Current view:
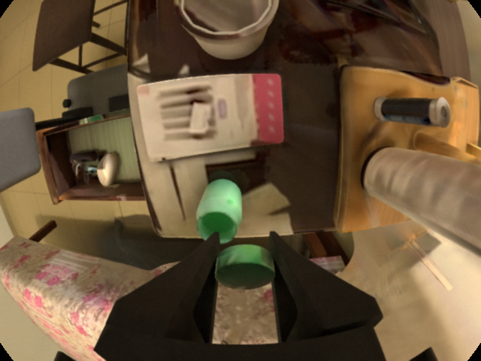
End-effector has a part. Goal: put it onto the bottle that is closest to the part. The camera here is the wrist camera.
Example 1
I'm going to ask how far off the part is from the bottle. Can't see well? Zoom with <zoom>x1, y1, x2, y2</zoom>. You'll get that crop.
<zoom>140, 110, 320, 290</zoom>
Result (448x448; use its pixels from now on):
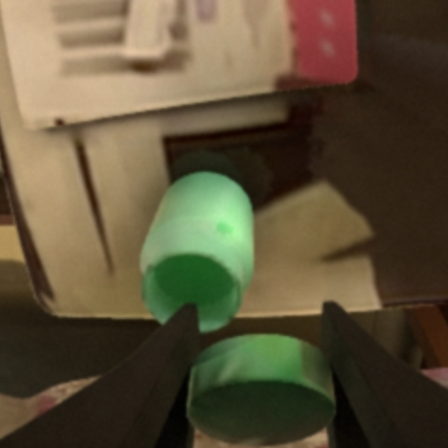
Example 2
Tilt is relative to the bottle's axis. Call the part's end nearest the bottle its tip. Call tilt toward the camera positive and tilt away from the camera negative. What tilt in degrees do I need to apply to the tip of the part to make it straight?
-14°
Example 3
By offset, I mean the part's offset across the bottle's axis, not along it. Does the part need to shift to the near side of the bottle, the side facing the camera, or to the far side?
near
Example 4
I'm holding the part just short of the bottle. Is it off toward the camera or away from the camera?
It's off away from the camera.
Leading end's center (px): (260, 373)
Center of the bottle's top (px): (190, 295)
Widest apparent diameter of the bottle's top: 104 px
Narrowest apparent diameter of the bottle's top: 85 px
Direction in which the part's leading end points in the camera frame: [0.00, -0.57, 0.82]
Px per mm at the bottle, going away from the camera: 3.4
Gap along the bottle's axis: 20.3 mm
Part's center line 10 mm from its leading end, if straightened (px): (261, 407)
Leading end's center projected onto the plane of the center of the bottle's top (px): (259, 317)
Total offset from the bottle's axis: 17.6 mm
